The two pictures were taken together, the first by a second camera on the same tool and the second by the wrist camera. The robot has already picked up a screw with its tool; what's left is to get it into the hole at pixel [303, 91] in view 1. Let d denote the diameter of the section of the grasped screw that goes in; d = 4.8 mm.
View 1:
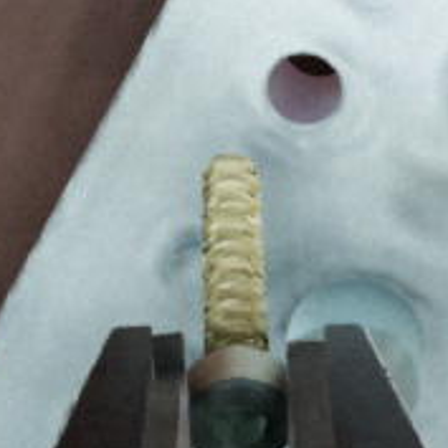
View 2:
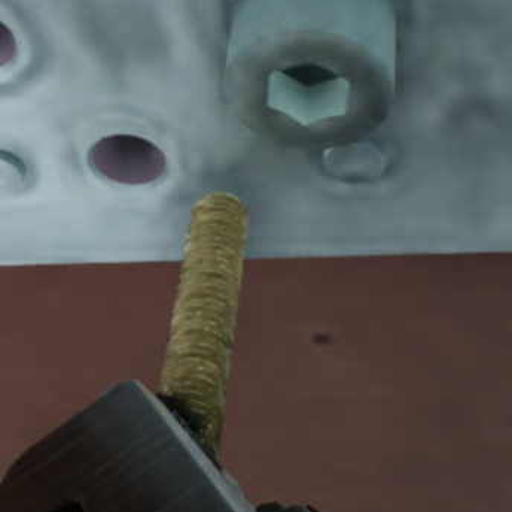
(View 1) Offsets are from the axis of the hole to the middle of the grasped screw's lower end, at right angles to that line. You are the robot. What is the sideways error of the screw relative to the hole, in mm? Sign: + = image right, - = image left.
-4 mm
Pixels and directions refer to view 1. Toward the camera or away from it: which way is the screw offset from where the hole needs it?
Away
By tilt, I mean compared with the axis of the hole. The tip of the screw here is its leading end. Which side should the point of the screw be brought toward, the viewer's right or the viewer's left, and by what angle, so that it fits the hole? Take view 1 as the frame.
The viewer's right, 11.1°
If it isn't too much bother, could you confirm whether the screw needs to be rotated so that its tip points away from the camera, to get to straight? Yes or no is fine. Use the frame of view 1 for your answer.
Yes
